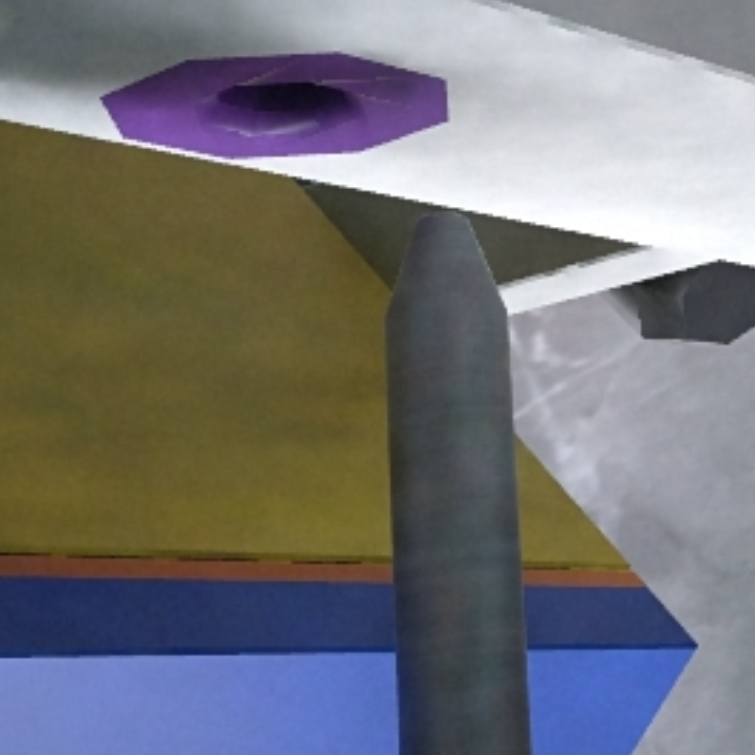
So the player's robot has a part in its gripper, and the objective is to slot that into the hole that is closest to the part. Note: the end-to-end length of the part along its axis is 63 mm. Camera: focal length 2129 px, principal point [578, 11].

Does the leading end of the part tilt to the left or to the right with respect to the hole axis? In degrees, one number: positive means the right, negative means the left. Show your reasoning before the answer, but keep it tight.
Leading end at [441, 215]
20 mm back along its center line: [460, 638]
If it were straight, that would be at [460, 638]
The difference has a component of 0.1 px to the left
At about 21.79 px/mm, that's 0.1 / 21.79 = 0.0 mm
Its rear end leans asin(0.0 / 20) = 0° that way
=> 0
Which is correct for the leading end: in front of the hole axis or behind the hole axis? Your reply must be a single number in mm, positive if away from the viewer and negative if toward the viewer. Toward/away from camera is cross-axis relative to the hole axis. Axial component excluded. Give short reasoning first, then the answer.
Leading end at [441, 215], hole at [280, 109]
Gap along the axis ≈ 6.5 mm
Pushed straight in, it lands at [435, 89]
Its miss has a component of 14.4 px toward the viewer
Scale that way ≈ 6.03 px/mm
Offset = 14.4 / 6.03 = 2.4 mm
=> -2.4
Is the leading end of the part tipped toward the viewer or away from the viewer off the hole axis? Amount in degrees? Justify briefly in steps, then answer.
If it were straight, the part would be seen about 76° from end-on
It's seen about 76° from end-on
Its rear end leans 76 - 76 = 0°
=> 0 deg
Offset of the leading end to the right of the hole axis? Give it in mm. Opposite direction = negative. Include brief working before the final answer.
Leading end at [441, 215], hole at [280, 109]
Gap along the axis ≈ 6.5 mm
Pushed straight in, it lands at [435, 89]
Its miss has a component of 156.0 px to the right
Scale that way ≈ 19.92 px/mm
Offset = 156.0 / 19.92 = 7.8 mm
=> 7.8
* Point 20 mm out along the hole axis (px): [288, 510]
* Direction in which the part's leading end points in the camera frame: [-0.06, -0.94, 0.33]
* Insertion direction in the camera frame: [-0.07, -0.94, 0.34]
